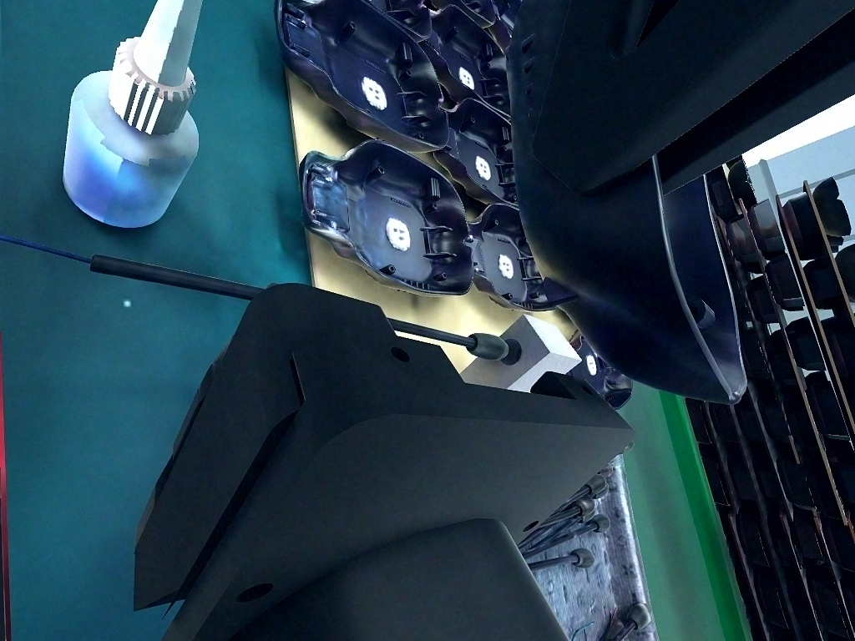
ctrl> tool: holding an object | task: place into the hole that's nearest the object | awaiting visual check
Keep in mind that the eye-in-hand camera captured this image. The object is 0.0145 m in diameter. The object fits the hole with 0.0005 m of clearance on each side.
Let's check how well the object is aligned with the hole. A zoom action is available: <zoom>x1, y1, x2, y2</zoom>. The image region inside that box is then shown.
<zoom>430, 290, 540, 400</zoom>
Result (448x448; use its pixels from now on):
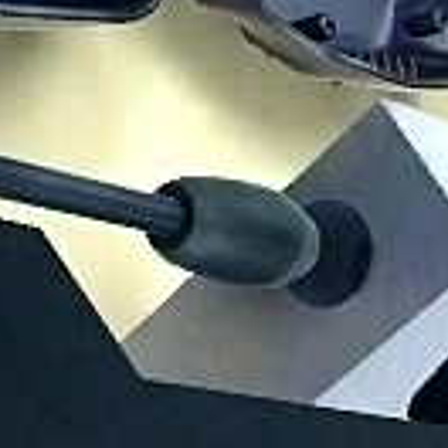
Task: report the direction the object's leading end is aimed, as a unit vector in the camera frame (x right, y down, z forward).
[0.72, 0.18, 0.67]
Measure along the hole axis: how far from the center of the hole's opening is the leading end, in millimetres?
2 mm
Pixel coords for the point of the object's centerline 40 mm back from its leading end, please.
[105, 205]
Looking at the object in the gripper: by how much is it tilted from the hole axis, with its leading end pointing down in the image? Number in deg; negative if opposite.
-0.6
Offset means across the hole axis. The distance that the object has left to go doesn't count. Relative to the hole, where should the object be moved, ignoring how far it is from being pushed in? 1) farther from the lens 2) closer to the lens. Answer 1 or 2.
2
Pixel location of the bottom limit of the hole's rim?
[312, 307]
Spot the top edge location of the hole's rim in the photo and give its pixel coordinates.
[336, 199]
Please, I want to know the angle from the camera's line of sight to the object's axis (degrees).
36.3°
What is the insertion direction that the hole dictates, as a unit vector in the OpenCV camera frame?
[0.71, 0.19, 0.67]
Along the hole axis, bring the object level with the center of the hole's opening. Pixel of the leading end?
[301, 247]
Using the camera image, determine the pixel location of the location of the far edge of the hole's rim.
[280, 243]
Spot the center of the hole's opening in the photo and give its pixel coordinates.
[324, 253]
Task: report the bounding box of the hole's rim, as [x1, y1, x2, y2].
[279, 199, 372, 308]
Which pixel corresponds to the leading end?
[292, 245]
